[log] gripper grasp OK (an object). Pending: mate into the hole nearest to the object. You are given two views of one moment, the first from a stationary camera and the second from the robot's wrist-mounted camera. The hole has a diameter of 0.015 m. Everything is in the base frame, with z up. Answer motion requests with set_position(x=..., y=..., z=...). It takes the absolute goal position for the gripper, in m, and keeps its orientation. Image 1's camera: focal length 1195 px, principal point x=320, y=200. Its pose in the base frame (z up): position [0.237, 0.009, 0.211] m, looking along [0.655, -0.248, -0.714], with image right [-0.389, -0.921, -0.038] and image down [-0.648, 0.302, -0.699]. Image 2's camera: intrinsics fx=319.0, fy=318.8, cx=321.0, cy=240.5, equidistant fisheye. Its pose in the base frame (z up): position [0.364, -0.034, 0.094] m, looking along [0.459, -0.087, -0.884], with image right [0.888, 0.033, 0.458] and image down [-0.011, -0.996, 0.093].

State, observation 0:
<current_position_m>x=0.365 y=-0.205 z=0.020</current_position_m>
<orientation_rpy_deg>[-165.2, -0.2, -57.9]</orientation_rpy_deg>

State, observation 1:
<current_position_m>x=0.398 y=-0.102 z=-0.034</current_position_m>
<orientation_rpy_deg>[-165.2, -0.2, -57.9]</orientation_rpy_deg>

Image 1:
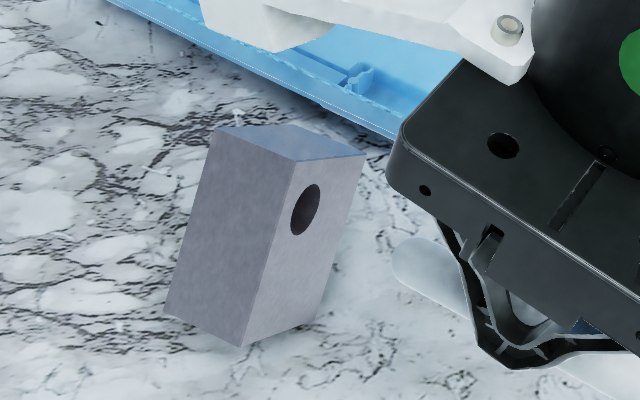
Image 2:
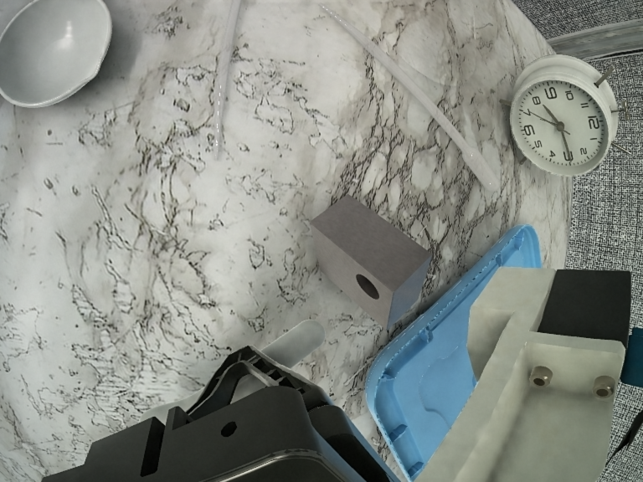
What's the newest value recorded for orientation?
[-165.2, -0.2, -57.9]
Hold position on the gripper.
set_position(x=0.398, y=-0.102, z=-0.034)
